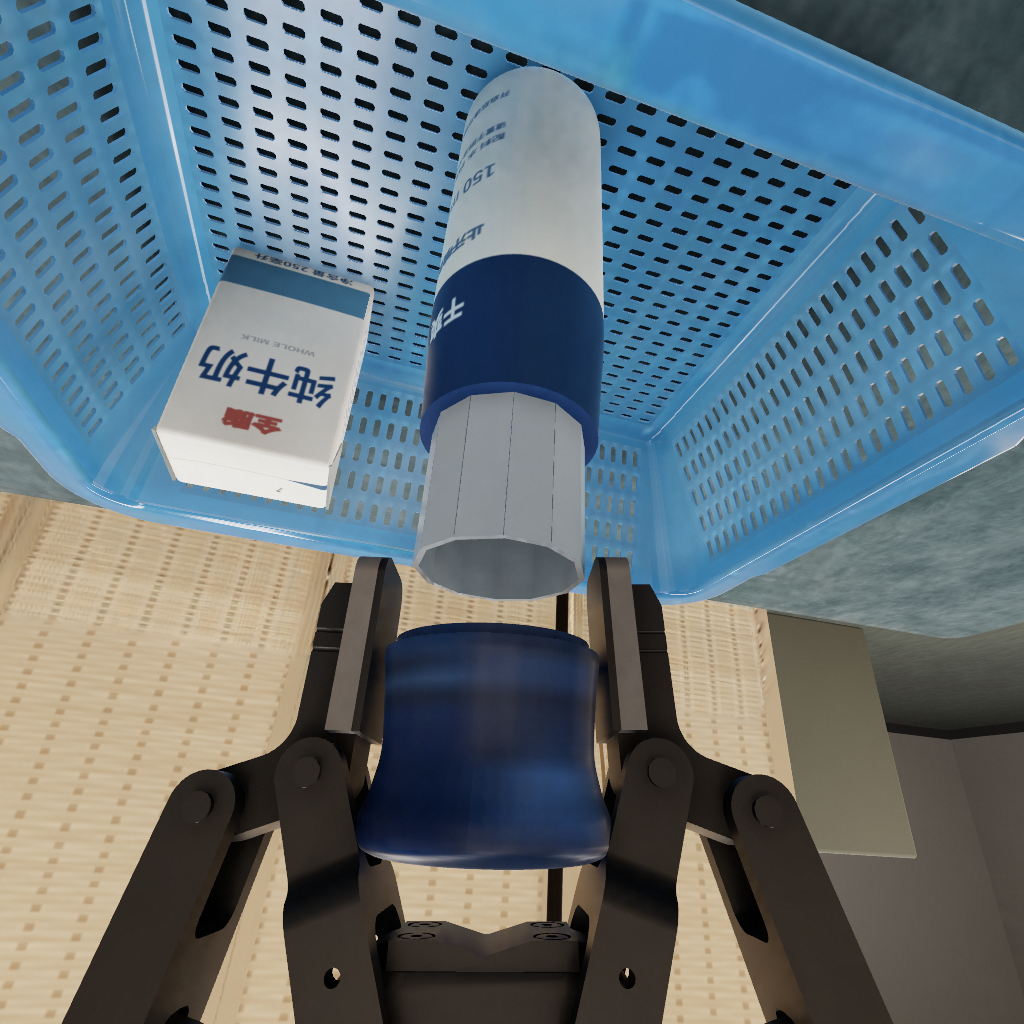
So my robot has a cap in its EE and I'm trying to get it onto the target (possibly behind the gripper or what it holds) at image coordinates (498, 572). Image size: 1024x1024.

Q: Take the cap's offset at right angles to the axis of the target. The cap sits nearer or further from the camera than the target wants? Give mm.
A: Further, 2.7 mm.

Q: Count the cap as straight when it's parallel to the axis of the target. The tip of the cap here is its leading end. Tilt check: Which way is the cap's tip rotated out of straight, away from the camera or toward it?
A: The tip is rotated 3° toward the camera.

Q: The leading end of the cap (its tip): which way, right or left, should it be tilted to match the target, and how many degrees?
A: Right, 2°

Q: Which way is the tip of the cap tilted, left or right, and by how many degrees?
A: Left, 2 degrees

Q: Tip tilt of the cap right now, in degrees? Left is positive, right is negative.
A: +2°
